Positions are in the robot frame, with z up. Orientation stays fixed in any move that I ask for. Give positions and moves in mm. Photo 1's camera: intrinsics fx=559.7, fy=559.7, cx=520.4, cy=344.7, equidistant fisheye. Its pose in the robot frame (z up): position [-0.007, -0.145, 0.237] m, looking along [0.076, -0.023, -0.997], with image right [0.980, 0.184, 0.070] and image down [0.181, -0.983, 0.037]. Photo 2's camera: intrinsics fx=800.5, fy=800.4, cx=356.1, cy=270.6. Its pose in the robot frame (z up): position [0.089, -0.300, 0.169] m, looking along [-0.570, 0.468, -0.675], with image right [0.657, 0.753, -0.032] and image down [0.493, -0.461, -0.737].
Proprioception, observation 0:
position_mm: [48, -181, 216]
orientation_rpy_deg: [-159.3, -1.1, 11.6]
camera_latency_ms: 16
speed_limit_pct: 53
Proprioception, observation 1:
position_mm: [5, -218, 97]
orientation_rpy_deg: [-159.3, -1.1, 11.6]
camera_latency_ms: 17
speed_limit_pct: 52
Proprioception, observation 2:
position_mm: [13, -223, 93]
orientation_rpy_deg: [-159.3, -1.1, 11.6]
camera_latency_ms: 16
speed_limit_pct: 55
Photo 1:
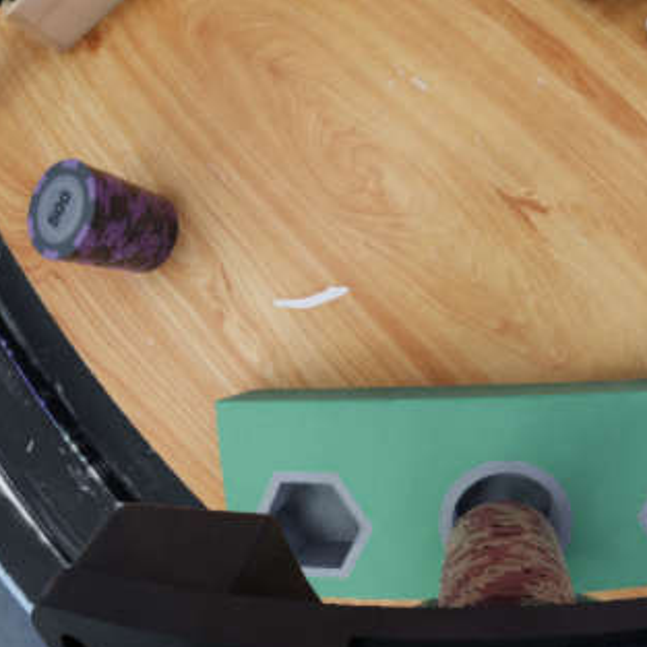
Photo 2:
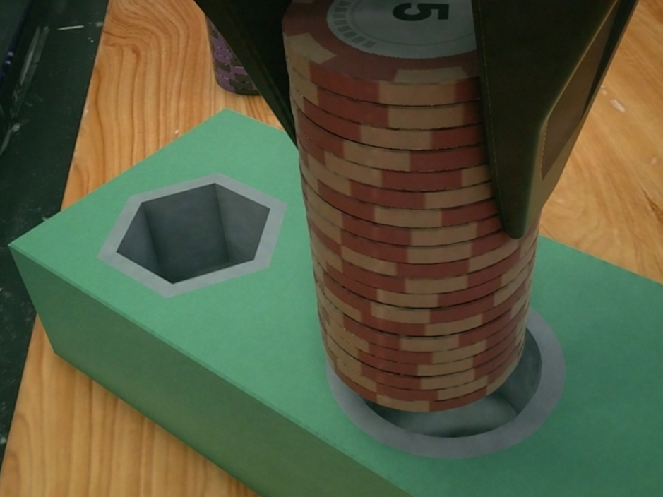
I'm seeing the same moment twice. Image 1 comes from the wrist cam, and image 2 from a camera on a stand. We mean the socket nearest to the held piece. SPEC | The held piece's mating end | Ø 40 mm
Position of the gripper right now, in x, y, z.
[13, -223, 93]
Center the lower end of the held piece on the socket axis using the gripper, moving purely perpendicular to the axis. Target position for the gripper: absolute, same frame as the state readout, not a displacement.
[14, -217, 93]
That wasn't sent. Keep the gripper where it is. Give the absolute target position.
[13, -223, 93]
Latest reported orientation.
[-159.3, -1.1, 11.6]
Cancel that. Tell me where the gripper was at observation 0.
[48, -181, 216]
